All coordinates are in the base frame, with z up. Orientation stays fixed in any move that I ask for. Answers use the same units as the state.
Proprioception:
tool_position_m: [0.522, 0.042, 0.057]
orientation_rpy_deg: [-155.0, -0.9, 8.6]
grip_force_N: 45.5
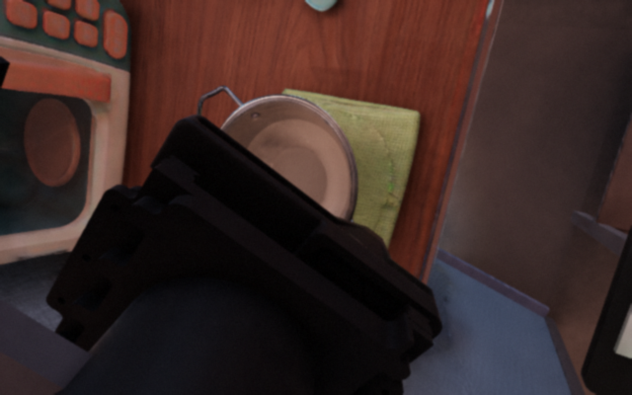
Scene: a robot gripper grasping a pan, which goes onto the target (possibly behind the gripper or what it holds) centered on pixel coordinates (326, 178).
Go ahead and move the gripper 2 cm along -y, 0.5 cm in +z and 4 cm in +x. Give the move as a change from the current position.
[0.040, -0.020, 0.005]
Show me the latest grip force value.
45.5 N
